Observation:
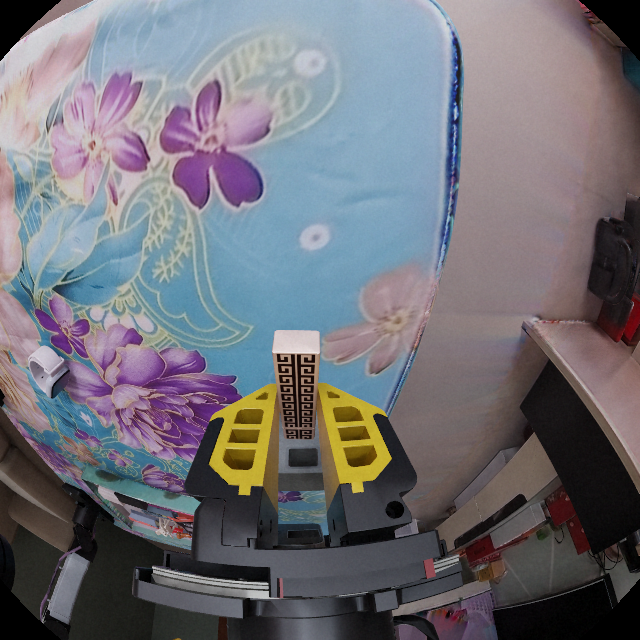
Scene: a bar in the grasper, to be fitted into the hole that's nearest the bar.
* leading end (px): (299, 431)
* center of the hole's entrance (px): (303, 457)
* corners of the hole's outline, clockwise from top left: (288, 448), (317, 448), (318, 466), (288, 466)
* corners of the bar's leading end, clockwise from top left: (284, 421), (313, 422), (313, 440), (283, 439)
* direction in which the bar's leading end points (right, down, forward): [-0.04, 0.74, 0.67]
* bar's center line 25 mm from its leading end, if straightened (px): (297, 405)
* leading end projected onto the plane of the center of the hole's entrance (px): (301, 465)
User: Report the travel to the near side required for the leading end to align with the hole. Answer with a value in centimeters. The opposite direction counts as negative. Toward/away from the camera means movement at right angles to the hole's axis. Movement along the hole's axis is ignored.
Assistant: -0.73
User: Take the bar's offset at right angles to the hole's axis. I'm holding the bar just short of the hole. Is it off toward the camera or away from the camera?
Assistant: It's off toward the camera.
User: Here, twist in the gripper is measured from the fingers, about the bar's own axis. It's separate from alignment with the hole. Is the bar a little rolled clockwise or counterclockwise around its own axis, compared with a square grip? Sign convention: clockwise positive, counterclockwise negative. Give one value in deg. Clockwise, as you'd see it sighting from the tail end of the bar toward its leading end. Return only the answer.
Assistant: 3
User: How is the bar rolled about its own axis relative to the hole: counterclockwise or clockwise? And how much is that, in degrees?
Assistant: 1 deg clockwise
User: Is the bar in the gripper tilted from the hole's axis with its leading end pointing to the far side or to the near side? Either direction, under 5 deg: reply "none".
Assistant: far side
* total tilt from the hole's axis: 10 deg
